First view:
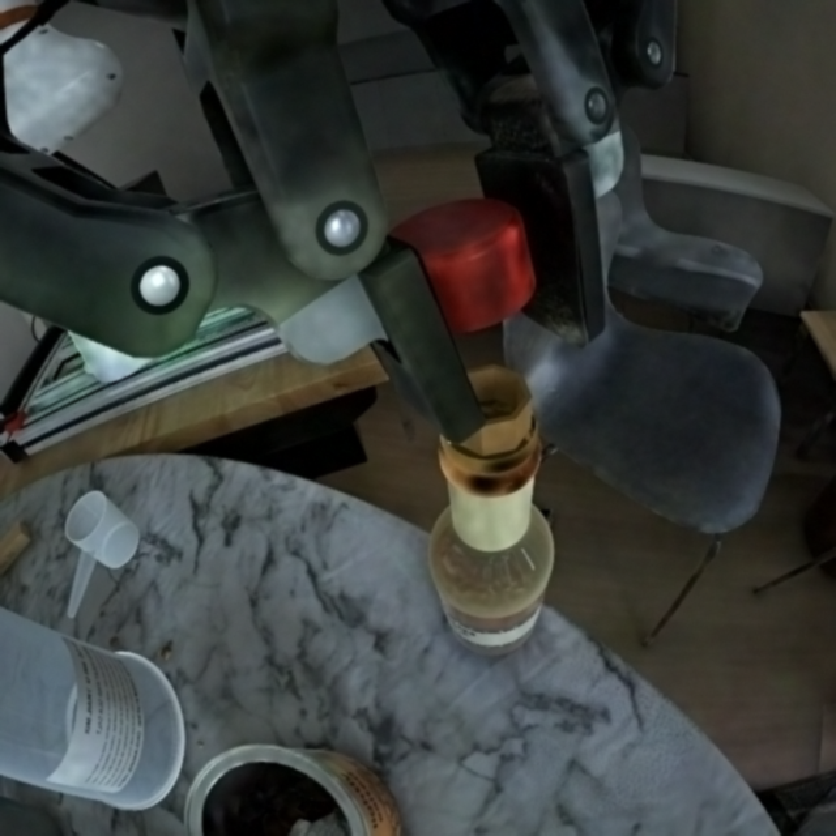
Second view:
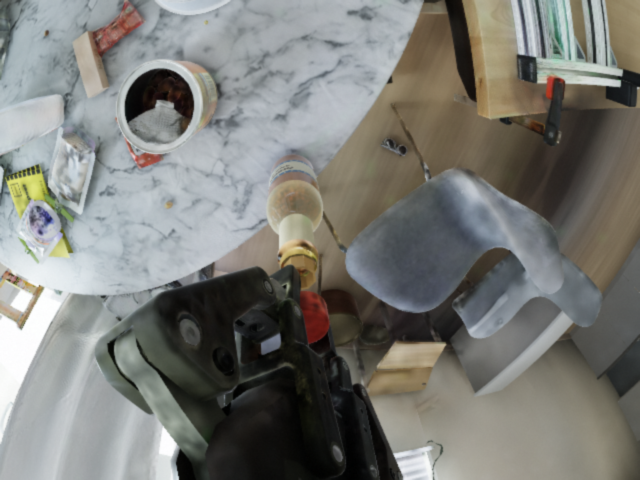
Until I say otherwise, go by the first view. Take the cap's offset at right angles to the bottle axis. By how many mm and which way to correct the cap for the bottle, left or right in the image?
2 mm right
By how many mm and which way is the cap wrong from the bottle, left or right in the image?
2 mm left
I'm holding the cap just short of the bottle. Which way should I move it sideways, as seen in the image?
Right.
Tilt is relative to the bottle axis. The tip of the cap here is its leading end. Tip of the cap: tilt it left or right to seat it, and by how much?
Left by 9.2°
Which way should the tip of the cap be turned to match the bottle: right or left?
Left
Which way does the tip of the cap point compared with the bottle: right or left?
Right
